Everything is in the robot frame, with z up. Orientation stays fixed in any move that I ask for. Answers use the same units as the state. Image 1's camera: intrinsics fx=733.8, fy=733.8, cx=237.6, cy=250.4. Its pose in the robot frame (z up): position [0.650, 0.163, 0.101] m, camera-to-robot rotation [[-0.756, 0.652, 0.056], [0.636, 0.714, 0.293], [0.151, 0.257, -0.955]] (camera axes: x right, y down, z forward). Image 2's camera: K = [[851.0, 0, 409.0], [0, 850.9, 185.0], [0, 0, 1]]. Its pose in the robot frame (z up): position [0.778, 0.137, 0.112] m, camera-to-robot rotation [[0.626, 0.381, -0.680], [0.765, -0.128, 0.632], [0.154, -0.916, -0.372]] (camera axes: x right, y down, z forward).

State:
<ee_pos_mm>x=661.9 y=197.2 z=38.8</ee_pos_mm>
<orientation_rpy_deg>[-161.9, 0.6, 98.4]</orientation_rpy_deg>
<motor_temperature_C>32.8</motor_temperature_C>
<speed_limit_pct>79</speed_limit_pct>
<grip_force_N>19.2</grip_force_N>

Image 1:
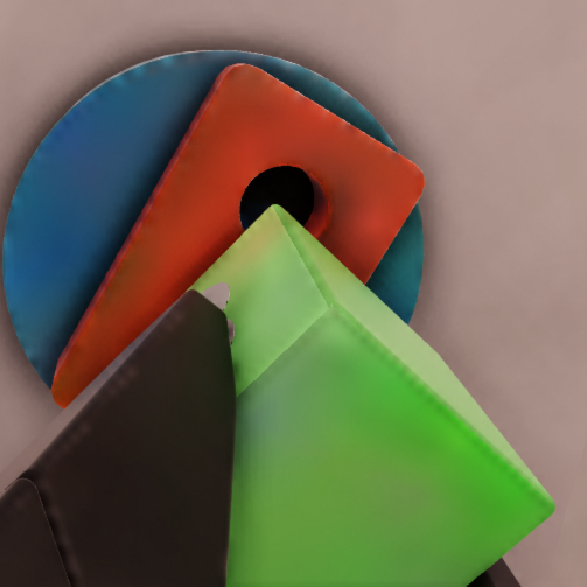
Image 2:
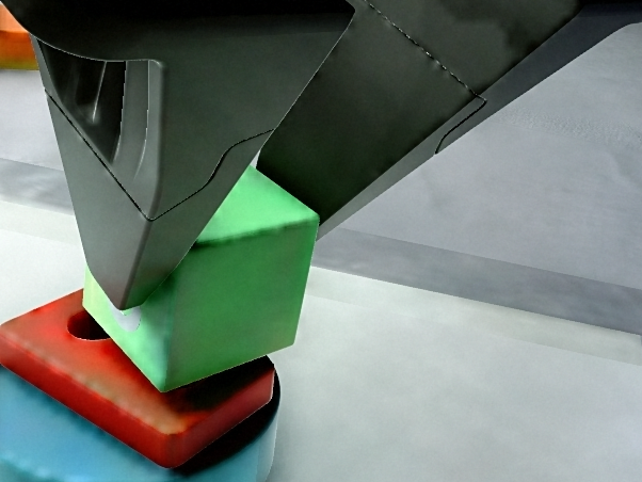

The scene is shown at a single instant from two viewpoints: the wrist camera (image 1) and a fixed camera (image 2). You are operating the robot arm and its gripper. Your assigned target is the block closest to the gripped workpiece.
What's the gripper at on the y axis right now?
197.2
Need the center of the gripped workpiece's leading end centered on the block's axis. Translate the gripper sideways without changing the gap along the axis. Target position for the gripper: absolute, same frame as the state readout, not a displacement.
x=659.3 y=188.7 z=38.8
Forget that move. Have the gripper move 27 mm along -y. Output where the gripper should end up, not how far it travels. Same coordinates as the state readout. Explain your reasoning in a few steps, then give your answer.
Now at x=661.9 y=197.2 z=38.8
Move by x=0.0 y=-27.0 z=0.0
x: 661.9 + 0.0 = 661.9
y: 197.2 - 27.0 = 170.2
z: 38.8 + 0.0 = 38.8
Answer: x=661.9 y=170.2 z=38.8
